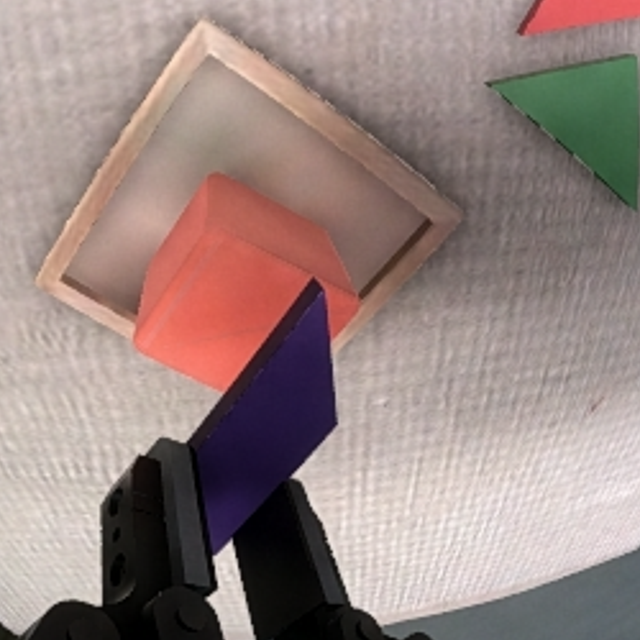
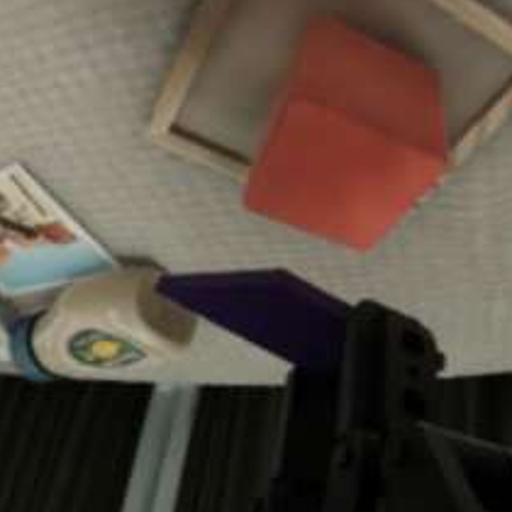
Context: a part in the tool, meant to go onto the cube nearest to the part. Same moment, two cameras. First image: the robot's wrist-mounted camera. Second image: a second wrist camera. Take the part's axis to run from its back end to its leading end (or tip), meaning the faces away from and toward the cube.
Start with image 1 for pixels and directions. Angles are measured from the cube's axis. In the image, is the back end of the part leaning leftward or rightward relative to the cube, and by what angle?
Rightward, 11.6°

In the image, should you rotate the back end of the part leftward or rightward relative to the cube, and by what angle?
Leftward, 11.6°

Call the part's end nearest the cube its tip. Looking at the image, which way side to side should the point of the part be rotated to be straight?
Right

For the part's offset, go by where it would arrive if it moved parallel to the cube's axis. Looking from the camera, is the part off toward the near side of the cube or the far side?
Near side

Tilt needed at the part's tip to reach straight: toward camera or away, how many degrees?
Toward, 3.4°

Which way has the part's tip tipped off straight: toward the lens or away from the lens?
Away from the lens, by 3.4°.

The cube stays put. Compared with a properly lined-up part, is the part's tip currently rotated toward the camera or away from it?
The tip is rotated 3.4° away from the camera.
